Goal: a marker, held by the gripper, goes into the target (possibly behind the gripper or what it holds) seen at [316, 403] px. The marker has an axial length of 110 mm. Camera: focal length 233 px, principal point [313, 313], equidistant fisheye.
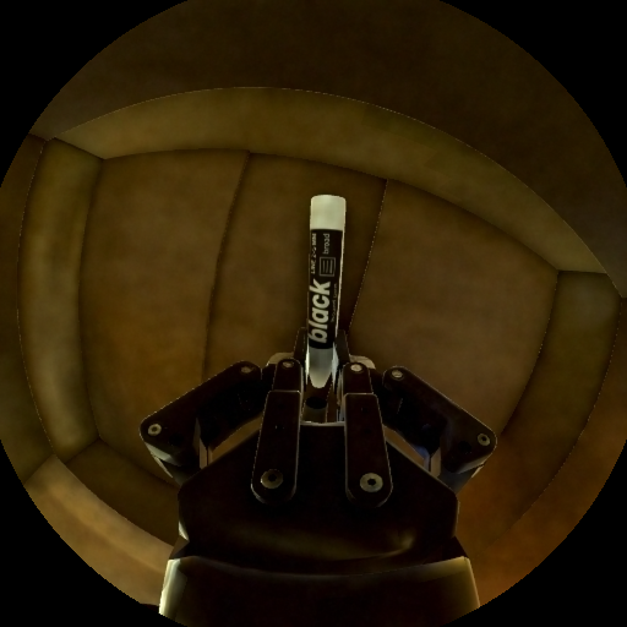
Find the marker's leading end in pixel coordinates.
[318, 384]
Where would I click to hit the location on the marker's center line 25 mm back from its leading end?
[320, 348]
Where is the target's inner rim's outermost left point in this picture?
[305, 401]
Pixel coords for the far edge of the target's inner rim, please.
[316, 397]
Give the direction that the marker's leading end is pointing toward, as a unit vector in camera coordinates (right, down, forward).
[-0.04, 0.96, 0.26]
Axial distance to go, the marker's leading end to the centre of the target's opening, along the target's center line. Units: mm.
14 mm
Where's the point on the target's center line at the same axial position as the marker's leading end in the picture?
[318, 384]
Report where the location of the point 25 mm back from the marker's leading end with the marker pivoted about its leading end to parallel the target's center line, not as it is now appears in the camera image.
[323, 347]
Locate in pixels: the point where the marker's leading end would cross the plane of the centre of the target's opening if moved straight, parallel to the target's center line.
[315, 403]
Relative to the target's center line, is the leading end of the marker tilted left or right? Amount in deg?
4 deg right
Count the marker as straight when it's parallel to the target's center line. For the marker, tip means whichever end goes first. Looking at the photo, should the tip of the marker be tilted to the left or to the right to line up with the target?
To the left.
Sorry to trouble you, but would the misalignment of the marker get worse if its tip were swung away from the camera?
Yes
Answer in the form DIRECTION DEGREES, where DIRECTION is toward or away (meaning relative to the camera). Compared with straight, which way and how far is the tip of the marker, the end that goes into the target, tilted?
away 5
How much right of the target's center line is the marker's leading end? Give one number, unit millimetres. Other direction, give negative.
0
